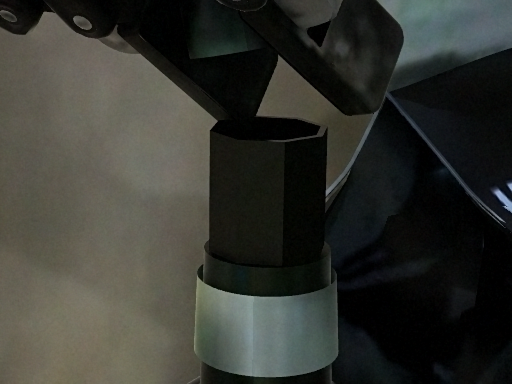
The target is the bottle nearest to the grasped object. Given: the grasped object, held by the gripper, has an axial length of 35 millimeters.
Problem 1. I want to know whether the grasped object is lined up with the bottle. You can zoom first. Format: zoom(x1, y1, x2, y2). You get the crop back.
zoom(140, 0, 380, 240)
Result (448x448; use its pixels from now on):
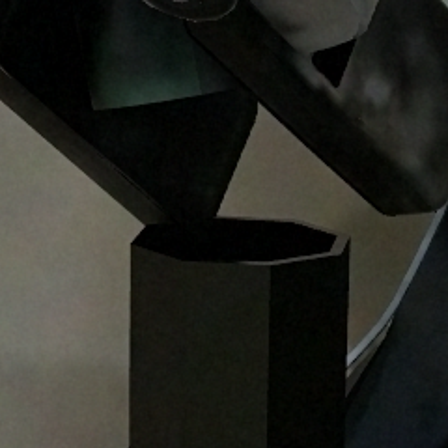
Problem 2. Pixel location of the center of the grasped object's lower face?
[230, 84]
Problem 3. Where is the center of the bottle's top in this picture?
[241, 239]
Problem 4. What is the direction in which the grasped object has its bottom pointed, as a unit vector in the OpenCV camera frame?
[0.18, 0.97, 0.14]
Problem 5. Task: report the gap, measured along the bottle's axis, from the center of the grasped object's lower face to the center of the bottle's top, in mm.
18 mm
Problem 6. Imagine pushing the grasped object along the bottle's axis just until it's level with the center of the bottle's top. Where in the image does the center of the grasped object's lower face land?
[227, 245]
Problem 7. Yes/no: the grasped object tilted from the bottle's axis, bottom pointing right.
Yes
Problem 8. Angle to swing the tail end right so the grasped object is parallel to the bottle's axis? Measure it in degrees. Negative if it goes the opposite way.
11
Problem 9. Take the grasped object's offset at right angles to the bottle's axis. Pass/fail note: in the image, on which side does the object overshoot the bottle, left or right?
Left
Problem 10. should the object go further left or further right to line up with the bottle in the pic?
further right
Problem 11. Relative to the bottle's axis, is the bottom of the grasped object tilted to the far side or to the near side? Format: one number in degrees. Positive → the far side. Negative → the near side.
-7
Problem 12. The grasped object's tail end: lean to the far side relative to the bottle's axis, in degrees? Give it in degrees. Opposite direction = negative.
7
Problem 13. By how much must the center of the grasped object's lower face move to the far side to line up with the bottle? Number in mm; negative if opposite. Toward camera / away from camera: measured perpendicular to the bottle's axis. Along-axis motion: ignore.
3
